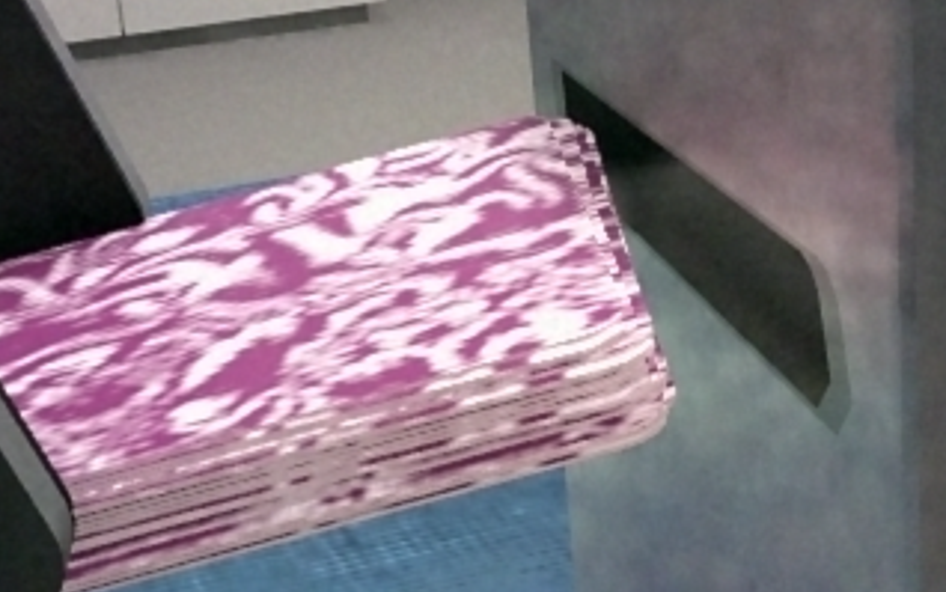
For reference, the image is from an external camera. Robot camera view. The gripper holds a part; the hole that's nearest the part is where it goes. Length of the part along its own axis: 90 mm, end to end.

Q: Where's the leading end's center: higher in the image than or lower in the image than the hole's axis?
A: Lower
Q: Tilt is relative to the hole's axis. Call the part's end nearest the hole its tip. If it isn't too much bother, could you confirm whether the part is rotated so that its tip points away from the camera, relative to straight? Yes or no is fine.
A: No
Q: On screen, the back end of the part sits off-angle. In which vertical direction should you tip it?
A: Up
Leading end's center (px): (631, 244)
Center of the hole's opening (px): (674, 210)
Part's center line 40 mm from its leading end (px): (83, 391)
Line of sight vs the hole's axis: 75 deg
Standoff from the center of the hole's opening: 0.42 cm
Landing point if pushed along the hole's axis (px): (687, 236)
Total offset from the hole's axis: 0.32 cm
